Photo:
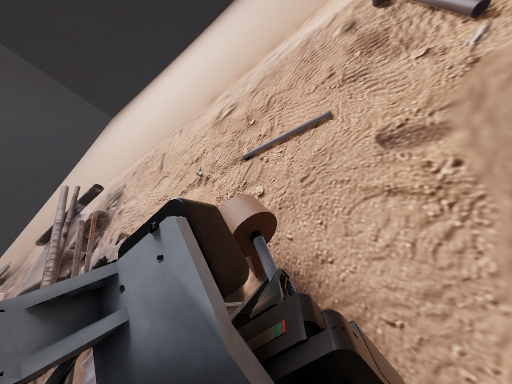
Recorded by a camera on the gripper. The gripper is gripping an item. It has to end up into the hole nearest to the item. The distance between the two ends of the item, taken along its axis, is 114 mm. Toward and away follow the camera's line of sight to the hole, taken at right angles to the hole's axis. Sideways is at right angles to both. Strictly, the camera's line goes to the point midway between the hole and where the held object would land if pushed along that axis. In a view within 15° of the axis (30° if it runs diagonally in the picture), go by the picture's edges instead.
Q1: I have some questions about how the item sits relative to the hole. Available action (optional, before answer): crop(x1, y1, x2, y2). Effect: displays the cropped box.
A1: crop(220, 210, 320, 310)
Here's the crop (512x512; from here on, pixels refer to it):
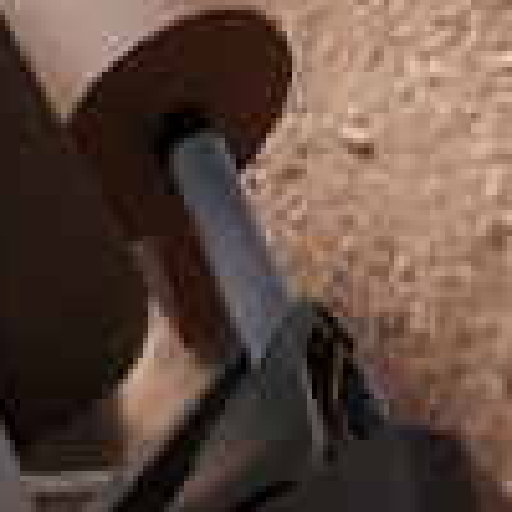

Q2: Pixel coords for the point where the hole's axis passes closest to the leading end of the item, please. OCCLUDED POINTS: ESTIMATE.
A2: (196, 151)

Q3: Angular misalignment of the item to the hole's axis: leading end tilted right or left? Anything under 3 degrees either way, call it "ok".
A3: Right

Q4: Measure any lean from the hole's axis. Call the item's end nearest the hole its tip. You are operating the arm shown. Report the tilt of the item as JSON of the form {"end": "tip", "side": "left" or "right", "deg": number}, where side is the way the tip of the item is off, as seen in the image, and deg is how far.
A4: {"end": "tip", "side": "right", "deg": 15}

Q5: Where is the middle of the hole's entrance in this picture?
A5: (180, 132)

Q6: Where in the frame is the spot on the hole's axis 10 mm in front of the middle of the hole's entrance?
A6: (205, 162)

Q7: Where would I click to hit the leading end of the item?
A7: (196, 151)

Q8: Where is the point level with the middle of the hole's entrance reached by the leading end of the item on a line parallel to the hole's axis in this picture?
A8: (180, 132)

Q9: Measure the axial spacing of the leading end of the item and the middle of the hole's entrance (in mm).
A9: 6.3

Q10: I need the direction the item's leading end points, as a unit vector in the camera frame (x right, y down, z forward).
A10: [-0.35, -0.64, 0.69]

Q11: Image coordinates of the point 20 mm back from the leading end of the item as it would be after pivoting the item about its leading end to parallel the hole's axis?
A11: (251, 217)
